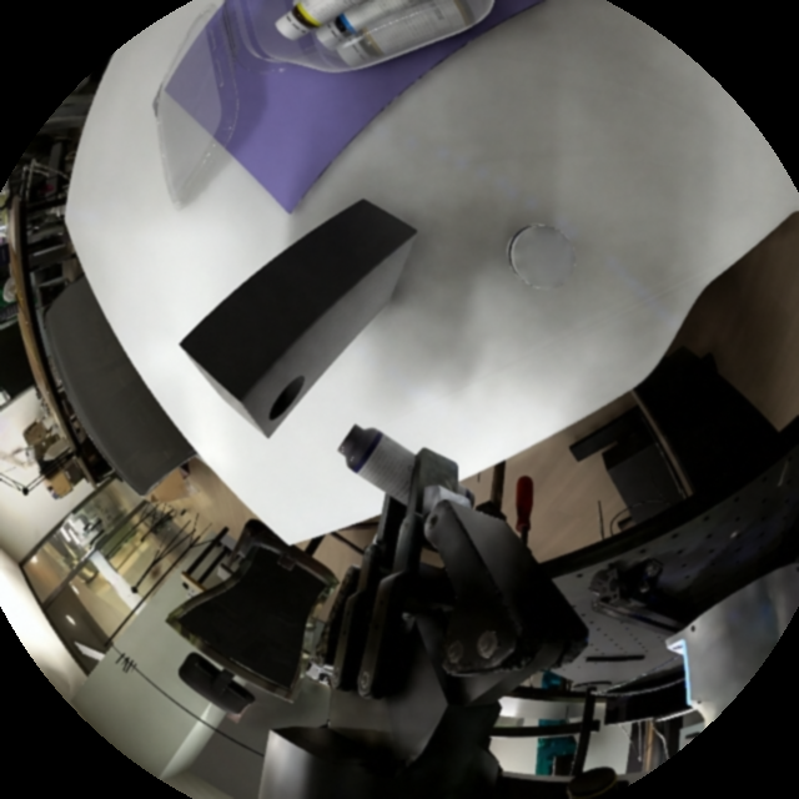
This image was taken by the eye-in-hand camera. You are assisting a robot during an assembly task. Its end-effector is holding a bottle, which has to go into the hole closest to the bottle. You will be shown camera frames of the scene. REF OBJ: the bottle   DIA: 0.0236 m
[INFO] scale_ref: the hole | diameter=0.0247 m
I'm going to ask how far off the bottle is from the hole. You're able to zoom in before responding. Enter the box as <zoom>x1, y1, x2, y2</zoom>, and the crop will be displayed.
<zoom>190, 280, 410, 500</zoom>
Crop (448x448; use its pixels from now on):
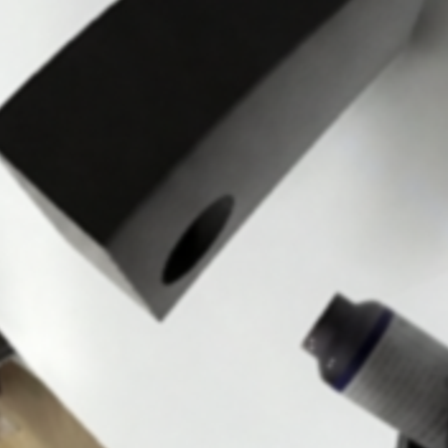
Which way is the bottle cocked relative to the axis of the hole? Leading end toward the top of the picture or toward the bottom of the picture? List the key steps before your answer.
Leading end at (318, 319)
30 mm back along its center line: (423, 389)
If it were straight, that would be at (421, 394)
The difference has a component of 5.5 px toward the top of the picture
At about 4.17 px/mm, that's 5.5 / 4.17 = 1.3 mm
Its rear end leans asin(1.3 / 30) = 2° that way, so its leading end points toward the bottom of the picture
Answer: Down
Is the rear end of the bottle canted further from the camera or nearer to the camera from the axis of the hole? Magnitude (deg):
Further, 2°
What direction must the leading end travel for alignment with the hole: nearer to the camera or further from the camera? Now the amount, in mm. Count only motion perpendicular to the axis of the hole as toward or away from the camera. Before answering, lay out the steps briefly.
Leading end at (318, 319), hole at (198, 240)
Gap along the axis ≈ 30.8 mm
Pushed straight in, it lands at (216, 241)
Its miss has a component of 14.8 px further from the camera
Scale that way ≈ 1.1 px/mm
Offset = 14.8 / 1.1 = 13.5 mm
Answer: Nearer, 13.5 mm
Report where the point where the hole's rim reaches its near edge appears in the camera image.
(185, 230)
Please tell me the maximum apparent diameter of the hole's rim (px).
112 px
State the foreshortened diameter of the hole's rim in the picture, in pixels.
30 px
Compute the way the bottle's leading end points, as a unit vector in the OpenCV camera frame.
[-0.82, -0.57, -0.06]
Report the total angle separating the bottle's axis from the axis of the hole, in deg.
3°
